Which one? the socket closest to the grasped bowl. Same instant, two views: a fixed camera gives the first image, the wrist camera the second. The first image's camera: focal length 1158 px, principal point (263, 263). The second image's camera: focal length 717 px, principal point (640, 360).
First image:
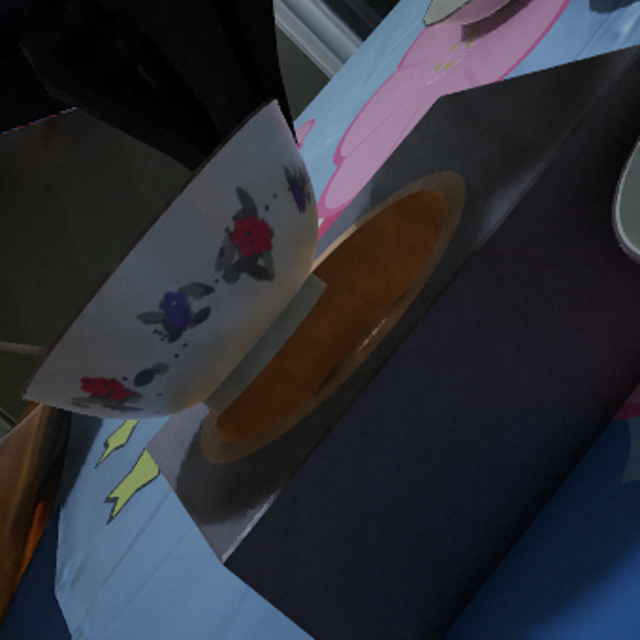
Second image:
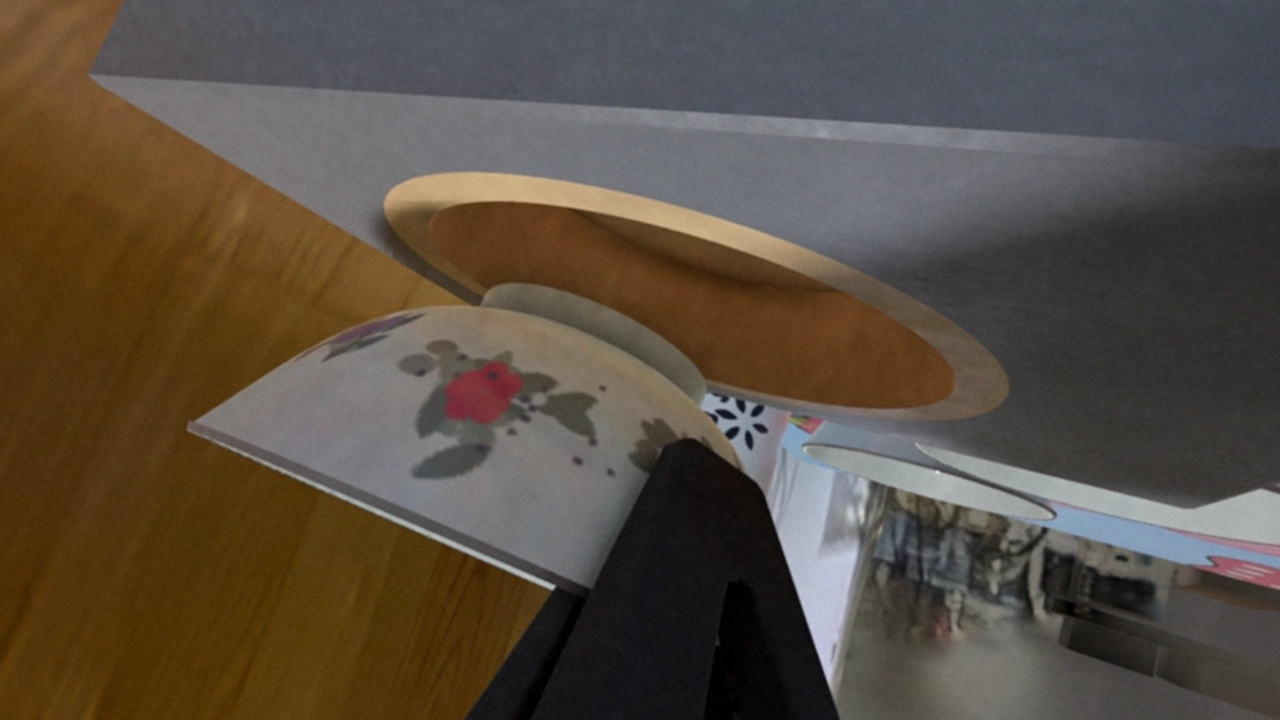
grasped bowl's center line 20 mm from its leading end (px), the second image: (544, 459)
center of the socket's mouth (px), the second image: (680, 326)
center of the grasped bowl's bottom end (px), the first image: (271, 349)

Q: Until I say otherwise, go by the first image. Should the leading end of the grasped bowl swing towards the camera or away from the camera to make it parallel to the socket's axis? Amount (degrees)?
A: 11.0° away

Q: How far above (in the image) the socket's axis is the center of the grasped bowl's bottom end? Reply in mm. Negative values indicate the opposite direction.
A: -15.3

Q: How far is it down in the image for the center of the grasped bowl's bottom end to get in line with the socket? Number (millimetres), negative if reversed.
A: -15.3
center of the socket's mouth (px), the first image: (326, 311)
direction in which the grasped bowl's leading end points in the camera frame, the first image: [0.77, 0.64, 0.01]

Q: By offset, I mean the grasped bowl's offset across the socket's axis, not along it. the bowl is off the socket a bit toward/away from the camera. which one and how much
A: toward, 6.5 mm

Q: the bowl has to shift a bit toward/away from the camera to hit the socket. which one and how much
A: away, 6.5 mm
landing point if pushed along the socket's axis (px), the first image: (289, 365)
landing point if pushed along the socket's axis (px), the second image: (605, 318)
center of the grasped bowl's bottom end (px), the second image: (594, 350)
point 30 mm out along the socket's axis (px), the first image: (235, 230)
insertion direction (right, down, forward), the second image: [0.30, -0.94, 0.17]
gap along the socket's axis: 5.8 mm
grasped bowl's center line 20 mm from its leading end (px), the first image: (206, 294)
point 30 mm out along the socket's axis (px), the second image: (620, 518)

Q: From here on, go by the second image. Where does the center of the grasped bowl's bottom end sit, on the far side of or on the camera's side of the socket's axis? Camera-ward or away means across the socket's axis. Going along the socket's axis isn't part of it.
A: far side

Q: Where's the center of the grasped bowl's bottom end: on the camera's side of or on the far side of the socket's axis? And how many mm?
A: 11.6 mm to the far side
